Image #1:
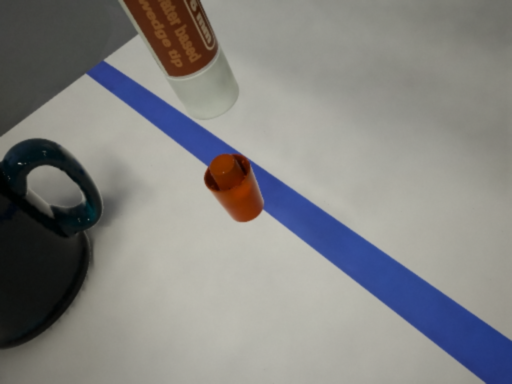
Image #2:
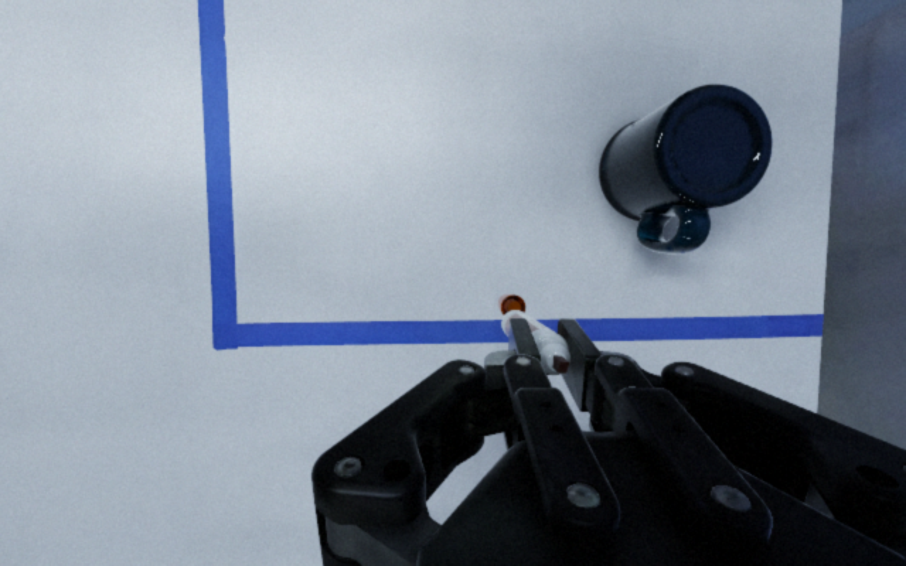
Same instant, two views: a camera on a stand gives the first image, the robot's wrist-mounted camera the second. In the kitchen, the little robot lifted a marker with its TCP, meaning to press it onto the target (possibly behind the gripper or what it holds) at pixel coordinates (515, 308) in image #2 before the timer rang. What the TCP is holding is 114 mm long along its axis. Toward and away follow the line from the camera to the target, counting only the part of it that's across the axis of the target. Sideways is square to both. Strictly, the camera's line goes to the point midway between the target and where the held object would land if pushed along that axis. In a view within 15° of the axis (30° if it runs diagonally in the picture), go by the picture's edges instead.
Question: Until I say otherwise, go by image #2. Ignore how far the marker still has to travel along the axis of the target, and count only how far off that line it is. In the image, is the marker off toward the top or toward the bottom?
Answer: Bottom
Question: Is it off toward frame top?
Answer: No
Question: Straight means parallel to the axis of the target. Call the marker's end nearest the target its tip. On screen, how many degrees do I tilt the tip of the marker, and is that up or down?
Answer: 2.7°, up
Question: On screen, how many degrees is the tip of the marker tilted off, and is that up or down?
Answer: 2.7°, down
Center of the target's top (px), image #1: (221,163)
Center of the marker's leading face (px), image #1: (212,97)
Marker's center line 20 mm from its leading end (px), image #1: (184,45)
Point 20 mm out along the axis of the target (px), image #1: (199,123)
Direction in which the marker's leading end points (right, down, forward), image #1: [0.28, 0.52, 0.81]
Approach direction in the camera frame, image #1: [0.29, 0.58, 0.76]
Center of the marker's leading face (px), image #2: (515,323)
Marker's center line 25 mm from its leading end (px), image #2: (521,329)
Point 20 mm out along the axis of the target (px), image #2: (521,312)
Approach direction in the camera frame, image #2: [-0.05, -0.07, 1.00]
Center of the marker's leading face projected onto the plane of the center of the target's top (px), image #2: (506,316)
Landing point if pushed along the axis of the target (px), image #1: (243,160)
